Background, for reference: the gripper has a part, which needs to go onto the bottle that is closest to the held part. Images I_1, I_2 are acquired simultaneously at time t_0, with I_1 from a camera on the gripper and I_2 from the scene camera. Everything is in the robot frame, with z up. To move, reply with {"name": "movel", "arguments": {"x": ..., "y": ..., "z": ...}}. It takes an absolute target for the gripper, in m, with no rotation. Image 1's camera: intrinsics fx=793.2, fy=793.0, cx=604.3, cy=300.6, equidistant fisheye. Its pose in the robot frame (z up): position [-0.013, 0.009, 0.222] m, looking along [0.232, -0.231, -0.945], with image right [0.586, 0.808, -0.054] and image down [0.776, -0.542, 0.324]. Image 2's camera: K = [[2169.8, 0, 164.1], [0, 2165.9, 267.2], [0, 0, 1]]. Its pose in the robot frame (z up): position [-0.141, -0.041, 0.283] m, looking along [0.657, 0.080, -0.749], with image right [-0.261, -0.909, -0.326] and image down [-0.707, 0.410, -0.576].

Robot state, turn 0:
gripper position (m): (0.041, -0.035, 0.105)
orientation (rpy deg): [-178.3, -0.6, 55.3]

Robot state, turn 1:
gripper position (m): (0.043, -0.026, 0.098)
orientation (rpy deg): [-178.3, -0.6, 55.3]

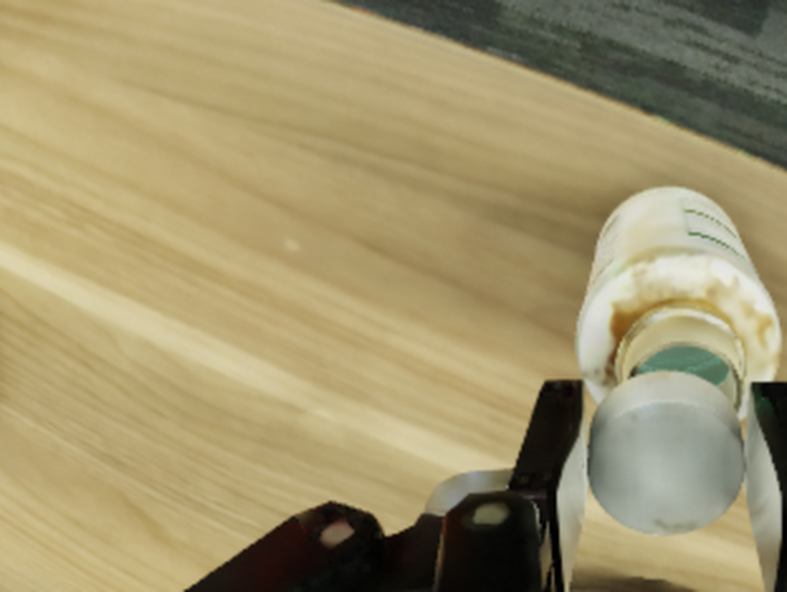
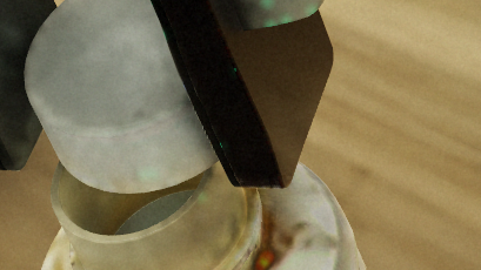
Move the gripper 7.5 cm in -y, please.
{"name": "movel", "arguments": {"x": 0.043, "y": -0.101, "z": 0.098}}
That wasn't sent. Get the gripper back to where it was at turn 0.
{"name": "movel", "arguments": {"x": 0.041, "y": -0.035, "z": 0.105}}
